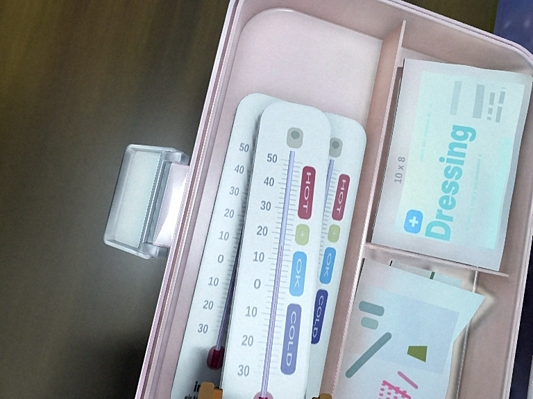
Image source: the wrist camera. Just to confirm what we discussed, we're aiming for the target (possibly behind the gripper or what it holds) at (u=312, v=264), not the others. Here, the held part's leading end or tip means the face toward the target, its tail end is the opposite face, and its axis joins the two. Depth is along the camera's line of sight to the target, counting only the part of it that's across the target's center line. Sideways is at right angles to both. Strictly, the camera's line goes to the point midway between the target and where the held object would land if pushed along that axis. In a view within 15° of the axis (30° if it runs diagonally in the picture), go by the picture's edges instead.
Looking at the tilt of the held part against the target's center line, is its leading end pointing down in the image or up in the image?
Down
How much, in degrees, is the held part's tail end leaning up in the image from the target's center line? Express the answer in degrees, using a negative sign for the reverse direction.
6
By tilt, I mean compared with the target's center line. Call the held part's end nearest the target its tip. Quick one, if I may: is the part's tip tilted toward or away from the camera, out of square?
Away
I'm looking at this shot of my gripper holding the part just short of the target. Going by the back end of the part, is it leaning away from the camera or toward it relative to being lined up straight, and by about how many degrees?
Toward the camera, 7°
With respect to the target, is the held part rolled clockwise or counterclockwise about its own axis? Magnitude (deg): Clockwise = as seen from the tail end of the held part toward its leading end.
3° counterclockwise
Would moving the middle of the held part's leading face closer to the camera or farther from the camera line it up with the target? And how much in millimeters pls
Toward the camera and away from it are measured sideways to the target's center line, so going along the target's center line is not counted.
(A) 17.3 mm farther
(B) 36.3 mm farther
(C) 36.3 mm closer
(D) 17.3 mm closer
A
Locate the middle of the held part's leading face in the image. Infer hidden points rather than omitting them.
x=274, y=274
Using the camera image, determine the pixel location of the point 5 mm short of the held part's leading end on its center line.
x=276, y=274
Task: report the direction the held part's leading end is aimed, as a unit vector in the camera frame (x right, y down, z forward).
[-0.14, 0.20, 0.97]
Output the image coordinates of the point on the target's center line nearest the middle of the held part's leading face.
x=323, y=269
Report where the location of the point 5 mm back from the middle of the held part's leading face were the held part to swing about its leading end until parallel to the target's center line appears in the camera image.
x=277, y=276
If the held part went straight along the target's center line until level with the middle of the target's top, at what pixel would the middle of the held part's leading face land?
x=267, y=268
